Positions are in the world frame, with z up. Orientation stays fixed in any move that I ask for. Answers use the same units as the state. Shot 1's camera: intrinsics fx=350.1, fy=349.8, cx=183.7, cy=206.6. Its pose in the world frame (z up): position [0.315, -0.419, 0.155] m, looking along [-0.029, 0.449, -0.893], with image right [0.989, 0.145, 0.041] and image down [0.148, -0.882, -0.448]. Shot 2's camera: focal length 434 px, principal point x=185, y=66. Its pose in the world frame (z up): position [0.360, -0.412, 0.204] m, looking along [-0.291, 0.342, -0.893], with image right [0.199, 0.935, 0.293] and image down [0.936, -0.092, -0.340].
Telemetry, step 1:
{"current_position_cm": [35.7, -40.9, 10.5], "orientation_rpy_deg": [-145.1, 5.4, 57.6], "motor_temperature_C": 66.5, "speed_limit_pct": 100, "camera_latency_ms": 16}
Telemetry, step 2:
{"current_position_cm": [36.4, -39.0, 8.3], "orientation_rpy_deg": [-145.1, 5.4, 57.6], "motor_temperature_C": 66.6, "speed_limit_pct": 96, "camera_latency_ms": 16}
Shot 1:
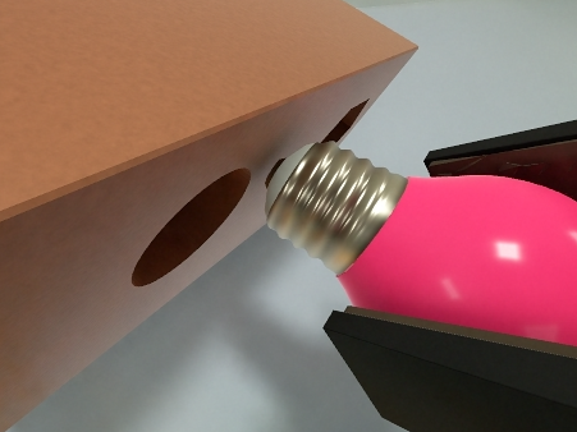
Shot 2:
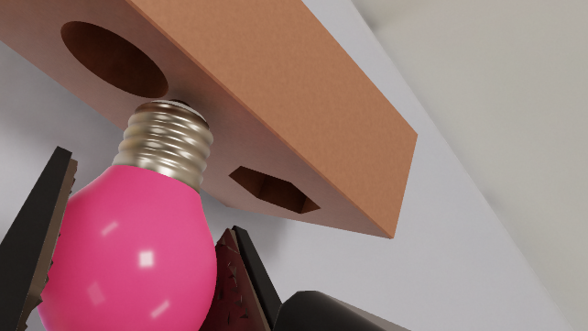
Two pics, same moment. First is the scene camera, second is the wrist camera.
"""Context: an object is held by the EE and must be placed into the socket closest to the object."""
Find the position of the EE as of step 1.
[35.7, -40.9, 10.5]
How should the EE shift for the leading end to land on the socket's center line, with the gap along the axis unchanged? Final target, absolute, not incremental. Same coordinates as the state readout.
[35.0, -40.8, 7.9]
